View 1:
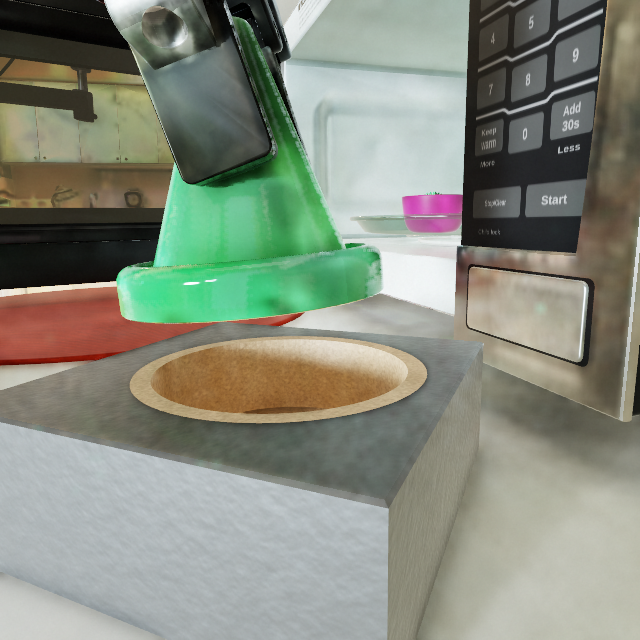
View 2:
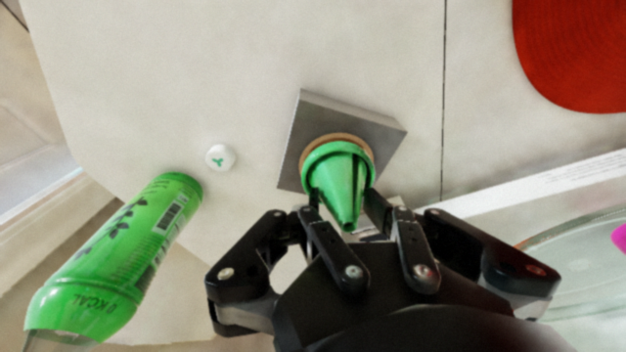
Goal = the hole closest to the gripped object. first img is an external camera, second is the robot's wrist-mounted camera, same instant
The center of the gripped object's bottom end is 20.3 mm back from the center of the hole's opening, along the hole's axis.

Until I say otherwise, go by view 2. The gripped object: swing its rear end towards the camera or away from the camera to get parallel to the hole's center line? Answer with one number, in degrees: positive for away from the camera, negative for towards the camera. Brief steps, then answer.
If it were straight, the gripped object would be seen about 37° from end-on
It's seen about 34° from end-on
Its rear end leans 37 - 34 = 3° towards the camera, so its leading end points away from the camera
=> +3
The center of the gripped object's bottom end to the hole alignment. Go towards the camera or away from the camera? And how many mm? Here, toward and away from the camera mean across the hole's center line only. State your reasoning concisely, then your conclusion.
View 2: leading end at (336, 174), hole at (336, 167)
View 1: leading end at (256, 297), hole at (281, 367)
Let g be the gap along the axis, d the offset away from view 2's camera, and s the offset to the right in view 2
s ≈ -0.4 mm
In view 2 it looks 6.8 mm out along the axis: 0.58 g + 0.81 d = 6.8
In view 1 it looks 19.4 mm out along the axis: 0.96 g + 0.28 s = 19.4
Solving: g = 20.3 mm, d = -6.2 mm
=> Away, 6.2 mm
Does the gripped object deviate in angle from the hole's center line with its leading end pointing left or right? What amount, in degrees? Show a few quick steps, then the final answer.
Leading end at (336, 174)
50 mm back along its center line: (344, 208)
If it were straight, that would be at (344, 211)
The difference has a component of 1.0 px right
At about 1.29 px/mm, that's 1.0 / 1.29 = 0.8 mm
Its rear end leans asin(0.8 / 50) = 1° that way, so its leading end points left
=> Left, 1°
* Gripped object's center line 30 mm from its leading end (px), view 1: (244, 185)
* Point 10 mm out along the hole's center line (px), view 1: (280, 333)
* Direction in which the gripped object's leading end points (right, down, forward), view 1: [0.09, 0.98, 0.18]
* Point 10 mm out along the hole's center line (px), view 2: (337, 172)
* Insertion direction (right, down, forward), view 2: [-0.02, -0.61, 0.80]
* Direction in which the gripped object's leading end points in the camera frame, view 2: [-0.02, -0.55, 0.84]
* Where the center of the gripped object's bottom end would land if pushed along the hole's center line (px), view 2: (334, 162)
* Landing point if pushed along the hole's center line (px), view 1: (259, 369)
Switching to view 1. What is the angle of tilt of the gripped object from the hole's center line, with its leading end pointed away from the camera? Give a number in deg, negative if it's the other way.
-1
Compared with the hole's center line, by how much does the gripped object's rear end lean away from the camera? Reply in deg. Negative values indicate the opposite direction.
+1
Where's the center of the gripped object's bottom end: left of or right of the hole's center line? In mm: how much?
Left, 6.2 mm
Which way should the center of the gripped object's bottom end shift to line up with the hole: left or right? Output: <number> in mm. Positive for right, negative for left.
+6.2
